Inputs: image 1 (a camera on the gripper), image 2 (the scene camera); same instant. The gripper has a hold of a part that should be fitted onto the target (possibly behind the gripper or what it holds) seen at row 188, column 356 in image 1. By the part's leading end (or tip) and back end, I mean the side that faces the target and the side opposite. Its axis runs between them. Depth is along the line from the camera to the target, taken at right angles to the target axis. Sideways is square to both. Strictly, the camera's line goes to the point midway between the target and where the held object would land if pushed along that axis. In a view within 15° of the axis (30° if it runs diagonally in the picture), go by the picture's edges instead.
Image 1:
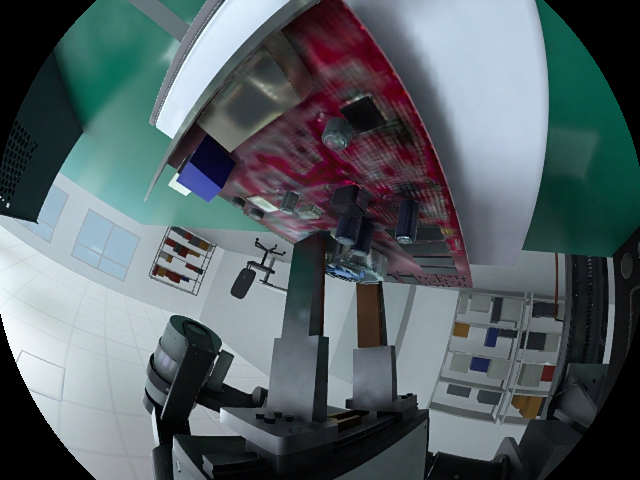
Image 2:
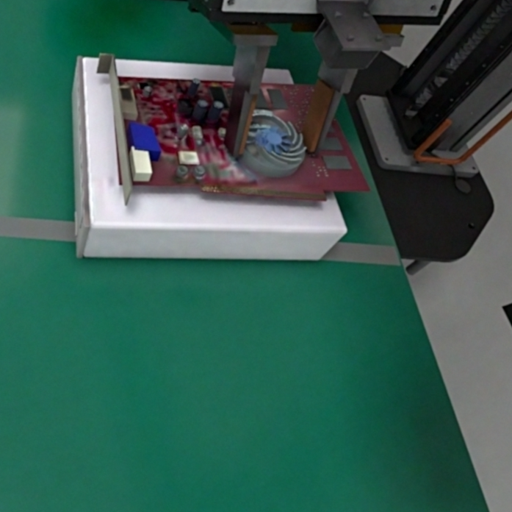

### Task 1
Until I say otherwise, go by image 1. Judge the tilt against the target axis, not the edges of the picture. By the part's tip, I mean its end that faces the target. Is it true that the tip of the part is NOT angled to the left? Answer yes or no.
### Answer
no
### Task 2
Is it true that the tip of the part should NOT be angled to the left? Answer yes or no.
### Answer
yes
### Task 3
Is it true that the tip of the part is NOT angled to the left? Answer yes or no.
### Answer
no
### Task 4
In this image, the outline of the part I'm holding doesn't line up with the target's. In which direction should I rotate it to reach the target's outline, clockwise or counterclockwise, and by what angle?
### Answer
Clockwise, 3°.
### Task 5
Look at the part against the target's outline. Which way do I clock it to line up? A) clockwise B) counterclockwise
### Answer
A
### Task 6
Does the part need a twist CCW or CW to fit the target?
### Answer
It needs a 3° twist CW.
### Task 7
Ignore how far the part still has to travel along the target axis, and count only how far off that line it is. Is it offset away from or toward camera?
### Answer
Away
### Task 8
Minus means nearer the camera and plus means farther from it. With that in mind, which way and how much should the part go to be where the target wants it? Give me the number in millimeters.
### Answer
-16.8 mm
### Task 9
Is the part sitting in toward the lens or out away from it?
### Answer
out
